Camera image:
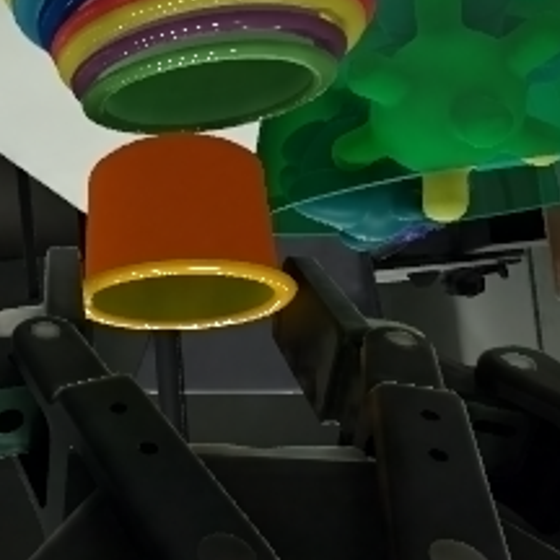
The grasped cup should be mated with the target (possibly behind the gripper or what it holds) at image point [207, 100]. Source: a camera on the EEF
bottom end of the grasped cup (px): (174, 170)
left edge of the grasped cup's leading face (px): (93, 177)
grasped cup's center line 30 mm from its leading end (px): (180, 288)
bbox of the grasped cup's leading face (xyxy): [93, 129, 258, 203]
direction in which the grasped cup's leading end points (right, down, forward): [-0.01, -0.95, 0.30]
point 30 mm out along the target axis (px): (221, 235)
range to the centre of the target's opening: 16.6 cm
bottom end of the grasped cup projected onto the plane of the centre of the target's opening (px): (170, 126)
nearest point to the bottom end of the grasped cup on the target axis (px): (212, 149)
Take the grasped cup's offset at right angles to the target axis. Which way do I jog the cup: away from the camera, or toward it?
toward
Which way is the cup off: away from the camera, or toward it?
away
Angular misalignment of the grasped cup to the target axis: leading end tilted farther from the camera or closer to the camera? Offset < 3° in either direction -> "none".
farther
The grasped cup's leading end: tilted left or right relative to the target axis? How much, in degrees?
right, 2°
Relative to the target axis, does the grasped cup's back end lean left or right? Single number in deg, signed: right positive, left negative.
-2
